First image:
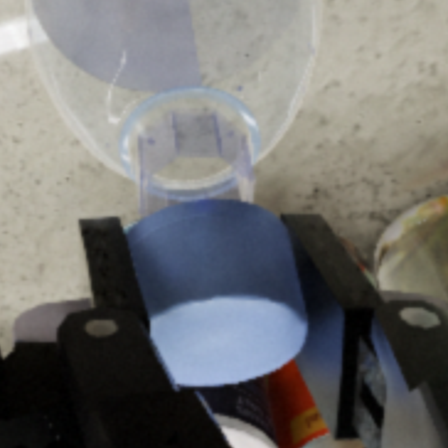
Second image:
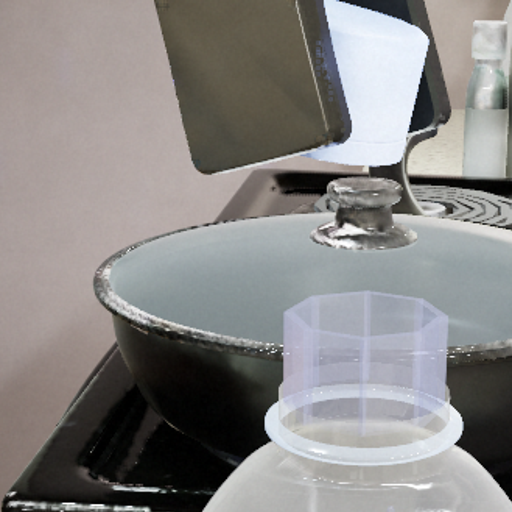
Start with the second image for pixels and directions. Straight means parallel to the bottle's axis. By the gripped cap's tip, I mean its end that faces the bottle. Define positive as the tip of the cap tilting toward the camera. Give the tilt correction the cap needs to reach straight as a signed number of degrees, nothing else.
2.1
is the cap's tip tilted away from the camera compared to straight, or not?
yes
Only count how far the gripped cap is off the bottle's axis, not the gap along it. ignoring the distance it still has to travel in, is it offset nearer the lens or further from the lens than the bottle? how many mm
further from the lens, 2.6 mm
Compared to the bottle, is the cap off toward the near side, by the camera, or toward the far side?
Toward the far side, 2.6 mm.
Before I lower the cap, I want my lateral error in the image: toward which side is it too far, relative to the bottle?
The left.
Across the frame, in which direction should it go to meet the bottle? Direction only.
right
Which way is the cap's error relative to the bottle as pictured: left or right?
Left
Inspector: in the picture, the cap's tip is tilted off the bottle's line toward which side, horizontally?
Left
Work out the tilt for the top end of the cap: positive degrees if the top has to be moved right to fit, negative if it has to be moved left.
-12.5°
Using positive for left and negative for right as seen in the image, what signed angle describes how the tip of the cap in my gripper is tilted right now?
12.5°
